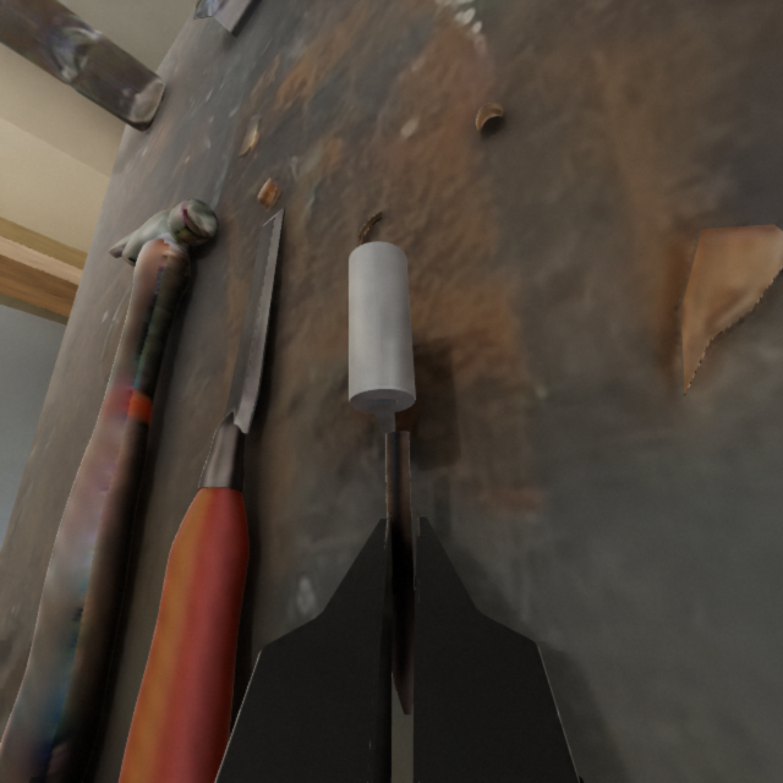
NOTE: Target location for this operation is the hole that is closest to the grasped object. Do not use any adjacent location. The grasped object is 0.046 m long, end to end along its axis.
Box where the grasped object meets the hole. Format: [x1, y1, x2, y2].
[250, 280, 540, 570]
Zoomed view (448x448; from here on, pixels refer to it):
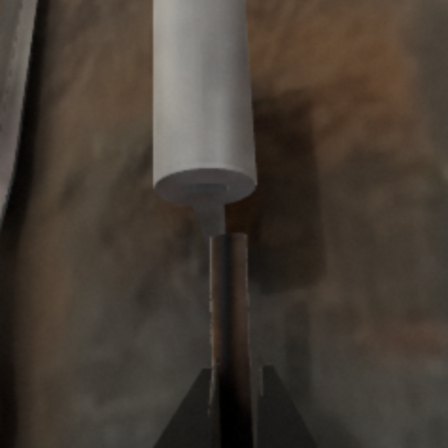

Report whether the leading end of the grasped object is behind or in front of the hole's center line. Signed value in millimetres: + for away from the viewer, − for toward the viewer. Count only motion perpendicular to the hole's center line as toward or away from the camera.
5.5

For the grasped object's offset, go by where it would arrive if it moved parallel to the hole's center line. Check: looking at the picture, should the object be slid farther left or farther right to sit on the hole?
Farther left

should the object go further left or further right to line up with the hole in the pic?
further left

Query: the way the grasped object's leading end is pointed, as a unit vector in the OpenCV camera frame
[-0.03, -0.93, 0.37]

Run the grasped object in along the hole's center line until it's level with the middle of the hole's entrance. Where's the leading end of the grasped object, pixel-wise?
(226, 203)

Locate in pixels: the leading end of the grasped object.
(227, 235)

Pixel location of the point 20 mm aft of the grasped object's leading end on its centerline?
(234, 401)

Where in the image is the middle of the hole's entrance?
(205, 188)

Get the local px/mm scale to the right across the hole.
8.2

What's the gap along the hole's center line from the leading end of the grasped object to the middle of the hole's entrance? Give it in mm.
4.3 mm

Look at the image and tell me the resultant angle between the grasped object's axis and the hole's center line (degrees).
2 deg
